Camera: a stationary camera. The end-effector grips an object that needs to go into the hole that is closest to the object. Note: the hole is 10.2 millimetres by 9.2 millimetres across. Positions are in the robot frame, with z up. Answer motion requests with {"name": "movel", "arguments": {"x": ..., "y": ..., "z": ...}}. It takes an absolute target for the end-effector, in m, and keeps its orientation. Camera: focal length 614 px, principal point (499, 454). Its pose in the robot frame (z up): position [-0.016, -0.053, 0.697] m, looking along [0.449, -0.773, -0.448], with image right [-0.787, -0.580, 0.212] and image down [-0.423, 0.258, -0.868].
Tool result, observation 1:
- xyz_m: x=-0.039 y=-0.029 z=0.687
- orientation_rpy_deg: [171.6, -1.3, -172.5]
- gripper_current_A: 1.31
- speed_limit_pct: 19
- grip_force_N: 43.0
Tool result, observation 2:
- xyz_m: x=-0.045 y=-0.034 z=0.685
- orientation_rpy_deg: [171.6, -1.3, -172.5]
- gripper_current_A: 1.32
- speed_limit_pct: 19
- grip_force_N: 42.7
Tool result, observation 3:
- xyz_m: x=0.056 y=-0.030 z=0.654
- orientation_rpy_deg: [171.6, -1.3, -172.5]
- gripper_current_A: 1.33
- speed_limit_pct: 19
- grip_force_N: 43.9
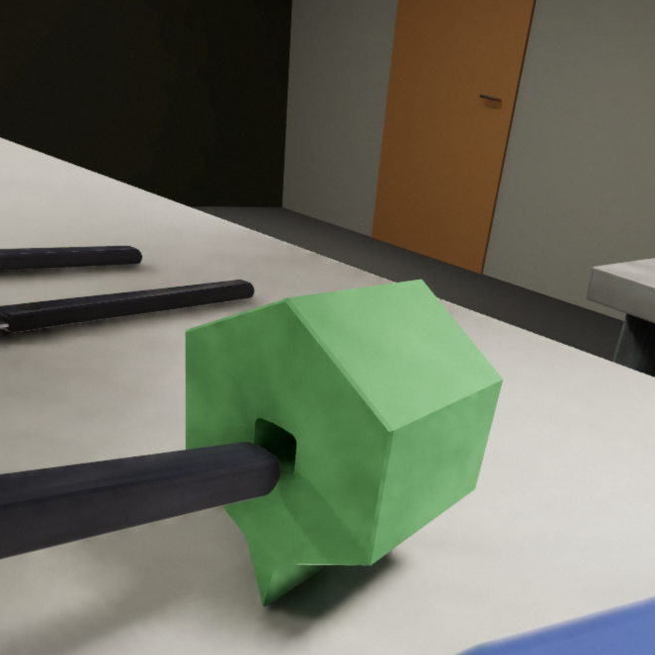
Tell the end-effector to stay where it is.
{"name": "movel", "arguments": {"x": 0.056, "y": -0.030, "z": 0.654}}

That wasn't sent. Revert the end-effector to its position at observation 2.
{"name": "movel", "arguments": {"x": -0.045, "y": -0.034, "z": 0.685}}

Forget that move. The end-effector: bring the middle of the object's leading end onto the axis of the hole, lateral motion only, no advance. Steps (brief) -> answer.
Now at x=0.056 y=-0.030 z=0.654
Move by x=0.000 y=0.000 z=0.003
x: 0.056 + 0.000 = 0.056
y: -0.030 + 0.000 = -0.030
z: 0.654 + 0.003 = 0.657
Final answer: {"name": "movel", "arguments": {"x": 0.056, "y": -0.030, "z": 0.657}}
